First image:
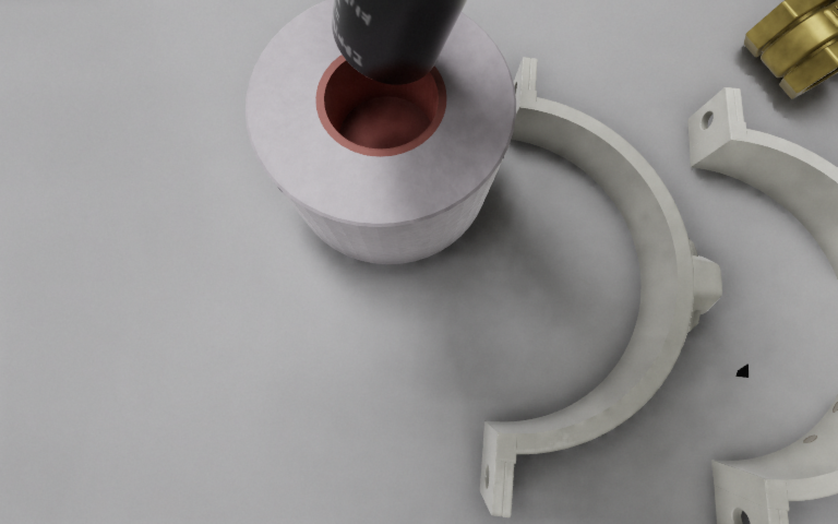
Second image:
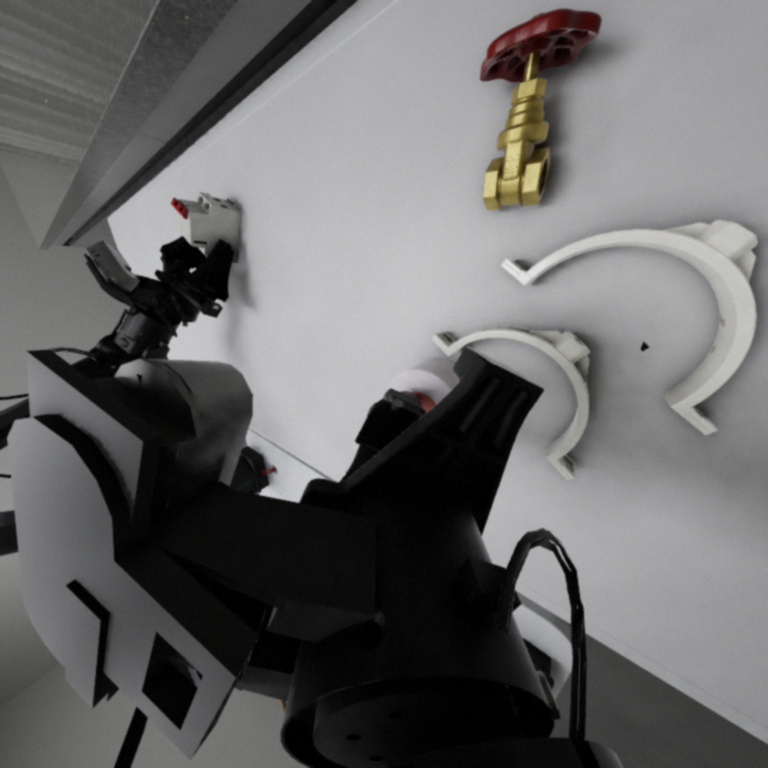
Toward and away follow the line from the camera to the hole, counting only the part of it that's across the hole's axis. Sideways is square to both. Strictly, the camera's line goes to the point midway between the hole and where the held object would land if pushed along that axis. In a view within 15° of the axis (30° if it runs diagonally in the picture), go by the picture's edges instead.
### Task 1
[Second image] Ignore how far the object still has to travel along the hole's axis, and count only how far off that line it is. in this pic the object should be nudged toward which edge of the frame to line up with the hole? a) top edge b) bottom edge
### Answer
b

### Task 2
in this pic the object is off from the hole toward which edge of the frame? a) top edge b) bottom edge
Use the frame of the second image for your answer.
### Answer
a

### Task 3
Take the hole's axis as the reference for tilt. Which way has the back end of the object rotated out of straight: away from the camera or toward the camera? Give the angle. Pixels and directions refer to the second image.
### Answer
Toward the camera, 16°

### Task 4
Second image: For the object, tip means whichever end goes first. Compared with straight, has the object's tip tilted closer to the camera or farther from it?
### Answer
Farther from the camera.

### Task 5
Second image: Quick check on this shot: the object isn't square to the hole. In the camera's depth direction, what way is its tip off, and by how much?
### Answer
Away from the camera, 16°
